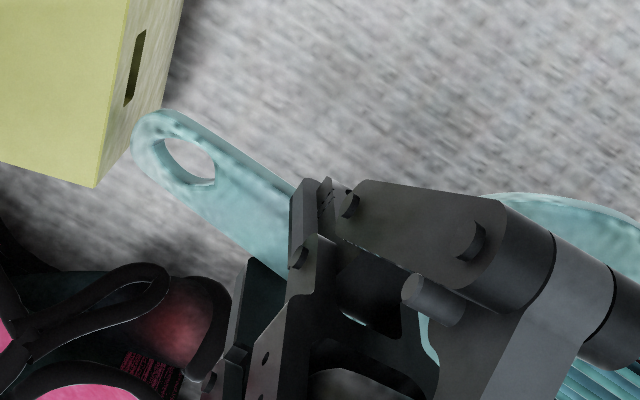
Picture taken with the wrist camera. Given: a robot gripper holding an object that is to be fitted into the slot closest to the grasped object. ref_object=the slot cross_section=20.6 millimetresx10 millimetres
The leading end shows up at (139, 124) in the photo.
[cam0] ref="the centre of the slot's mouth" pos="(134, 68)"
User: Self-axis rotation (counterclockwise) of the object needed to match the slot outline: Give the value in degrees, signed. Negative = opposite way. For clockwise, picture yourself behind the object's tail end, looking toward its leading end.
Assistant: 2
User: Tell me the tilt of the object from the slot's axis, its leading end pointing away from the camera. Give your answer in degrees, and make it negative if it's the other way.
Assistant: 7
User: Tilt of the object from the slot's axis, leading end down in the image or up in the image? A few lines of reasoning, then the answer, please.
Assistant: Leading end at (139, 124)
30 mm back along its center line: (227, 187)
If it were straight, that would be at (244, 156)
The difference has a component of 33.5 px down in the image
At about 3.6 px/mm, that's 33.5 / 3.6 = 9.3 mm
Its tail end leans asin(9.3 / 30) = 18° that way, so its leading end points up in the image
Answer: up
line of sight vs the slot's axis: 78 deg
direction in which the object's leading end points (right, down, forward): [-0.81, -0.58, 0.02]
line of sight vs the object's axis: 74 deg
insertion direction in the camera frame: [-0.95, -0.29, -0.08]
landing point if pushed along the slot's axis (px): (122, 118)
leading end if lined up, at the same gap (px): (152, 73)
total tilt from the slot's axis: 19 deg
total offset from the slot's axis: 14.4 mm
